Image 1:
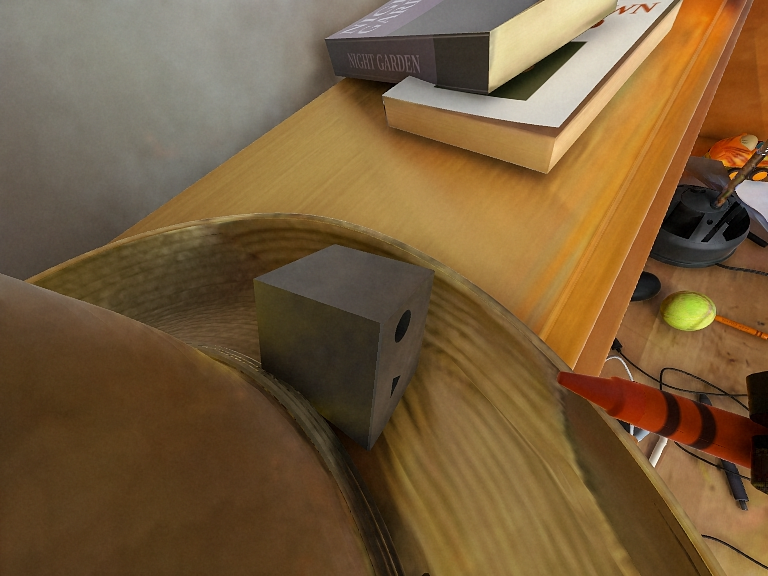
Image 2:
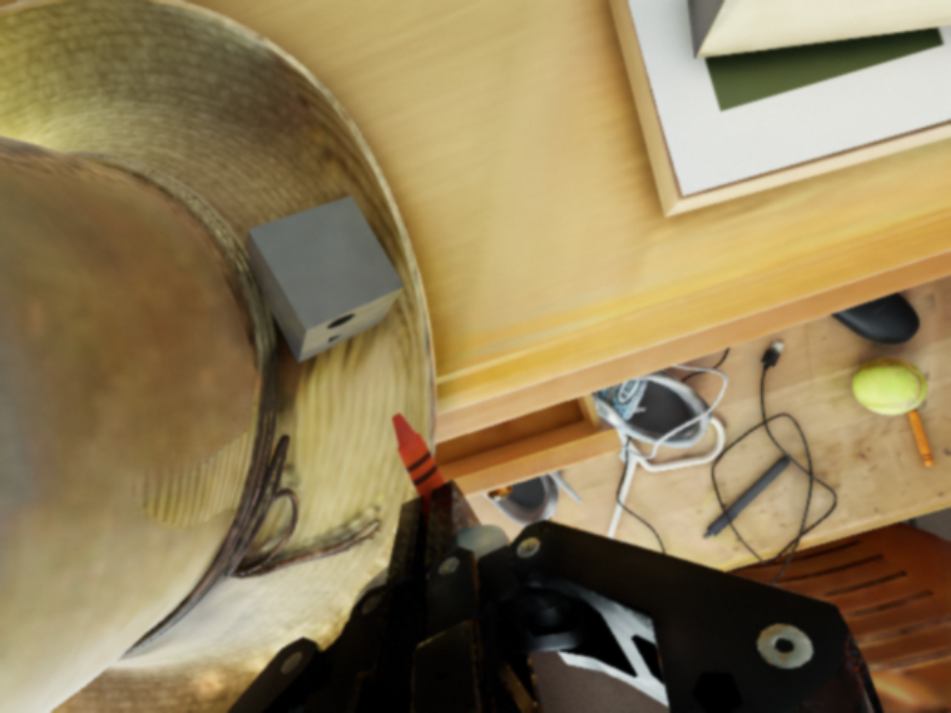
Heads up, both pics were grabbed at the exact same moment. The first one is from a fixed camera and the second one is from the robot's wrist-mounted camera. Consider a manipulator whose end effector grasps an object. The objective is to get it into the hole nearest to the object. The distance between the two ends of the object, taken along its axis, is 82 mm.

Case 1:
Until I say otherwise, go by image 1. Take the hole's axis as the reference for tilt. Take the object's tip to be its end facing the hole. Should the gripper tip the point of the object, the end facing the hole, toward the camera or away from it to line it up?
Toward the camera
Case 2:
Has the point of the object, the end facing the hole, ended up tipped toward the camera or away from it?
Away from it
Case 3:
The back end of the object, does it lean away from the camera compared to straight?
No
